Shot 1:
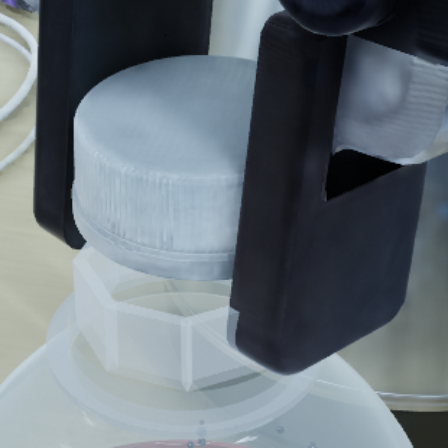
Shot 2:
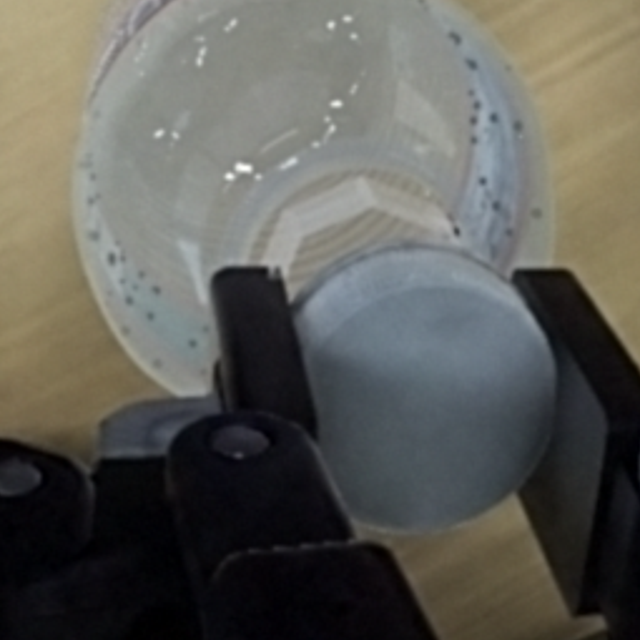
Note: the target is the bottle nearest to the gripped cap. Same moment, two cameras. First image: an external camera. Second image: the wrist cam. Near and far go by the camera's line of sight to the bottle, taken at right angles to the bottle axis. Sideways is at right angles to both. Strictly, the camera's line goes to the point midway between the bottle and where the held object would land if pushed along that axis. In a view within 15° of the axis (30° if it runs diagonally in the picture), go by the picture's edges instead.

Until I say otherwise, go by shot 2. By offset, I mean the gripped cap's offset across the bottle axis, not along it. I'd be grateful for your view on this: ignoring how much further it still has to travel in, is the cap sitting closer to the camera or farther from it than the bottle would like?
farther

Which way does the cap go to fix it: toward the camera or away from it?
Toward the camera, 8 mm.
